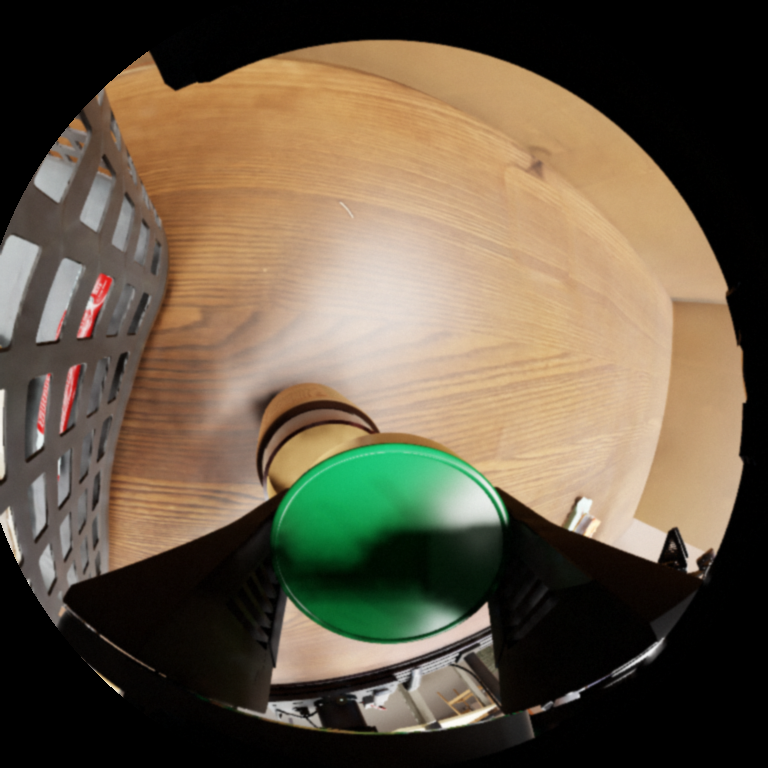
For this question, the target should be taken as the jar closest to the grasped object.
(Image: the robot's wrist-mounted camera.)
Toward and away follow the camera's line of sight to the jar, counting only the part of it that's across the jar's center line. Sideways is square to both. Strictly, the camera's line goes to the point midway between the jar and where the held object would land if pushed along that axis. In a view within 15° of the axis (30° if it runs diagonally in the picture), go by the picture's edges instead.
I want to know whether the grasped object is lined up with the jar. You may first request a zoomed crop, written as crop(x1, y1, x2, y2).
crop(230, 200, 640, 610)
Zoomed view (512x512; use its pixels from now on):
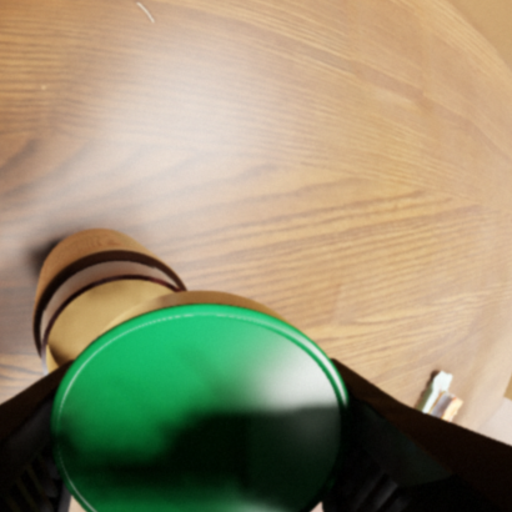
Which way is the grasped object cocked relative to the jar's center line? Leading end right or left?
right
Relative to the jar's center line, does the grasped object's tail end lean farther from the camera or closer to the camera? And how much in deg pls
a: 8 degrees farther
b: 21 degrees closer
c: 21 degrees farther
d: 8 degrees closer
b
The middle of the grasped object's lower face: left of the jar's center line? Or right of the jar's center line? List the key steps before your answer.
Leading end at [199, 415], jar at [127, 356]
Gap along the axis ≈ 37.6 mm
Pushed straight on, it lands at [158, 351]
Its miss has a component of 29.1 px right
Scale that way ≈ 2.87 px/mm
Offset = 29.1 / 2.87 = 10.1 mm
=> right
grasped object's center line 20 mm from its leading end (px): [202, 455]
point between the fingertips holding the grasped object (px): [199, 384]
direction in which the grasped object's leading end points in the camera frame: [-0.01, 0.07, 1.00]
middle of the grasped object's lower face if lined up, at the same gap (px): [159, 425]
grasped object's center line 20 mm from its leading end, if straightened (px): [235, 465]
